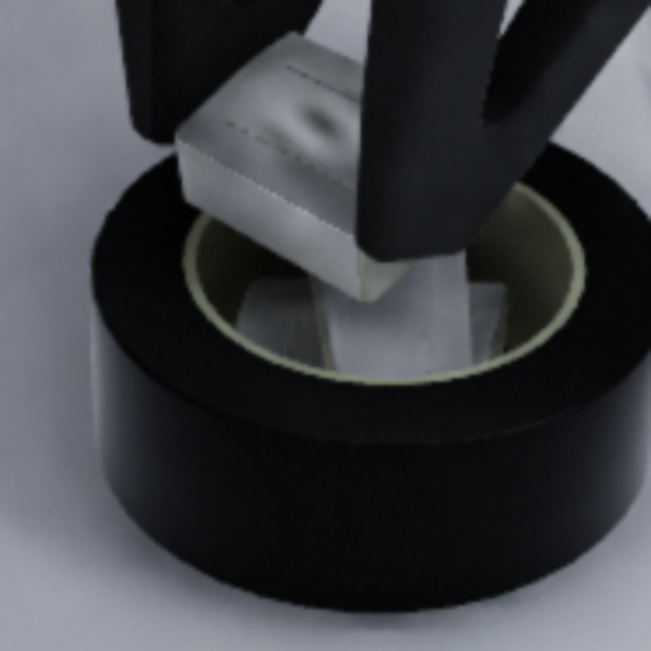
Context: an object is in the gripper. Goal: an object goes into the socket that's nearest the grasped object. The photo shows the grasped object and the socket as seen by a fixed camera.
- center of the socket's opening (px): (386, 257)
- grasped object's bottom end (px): (329, 194)
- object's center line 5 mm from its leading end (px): (325, 155)
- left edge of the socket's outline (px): (195, 250)
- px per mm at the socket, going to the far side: 6.0
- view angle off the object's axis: 50.0 degrees
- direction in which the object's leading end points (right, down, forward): [-0.01, 0.78, 0.63]
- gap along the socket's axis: 3.9 mm
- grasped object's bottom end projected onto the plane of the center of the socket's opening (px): (328, 226)
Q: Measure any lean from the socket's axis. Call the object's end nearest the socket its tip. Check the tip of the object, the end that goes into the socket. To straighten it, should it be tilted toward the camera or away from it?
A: Toward the camera
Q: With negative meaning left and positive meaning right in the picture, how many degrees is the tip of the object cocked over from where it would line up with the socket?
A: 6.2°
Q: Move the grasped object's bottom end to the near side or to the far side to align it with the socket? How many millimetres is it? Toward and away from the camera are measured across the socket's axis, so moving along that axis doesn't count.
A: 4.9 mm to the near side
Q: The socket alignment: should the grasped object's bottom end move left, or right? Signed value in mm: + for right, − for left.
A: +5.9
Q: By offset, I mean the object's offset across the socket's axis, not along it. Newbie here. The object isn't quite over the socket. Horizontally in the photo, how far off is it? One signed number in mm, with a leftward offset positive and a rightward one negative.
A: +5.9 mm
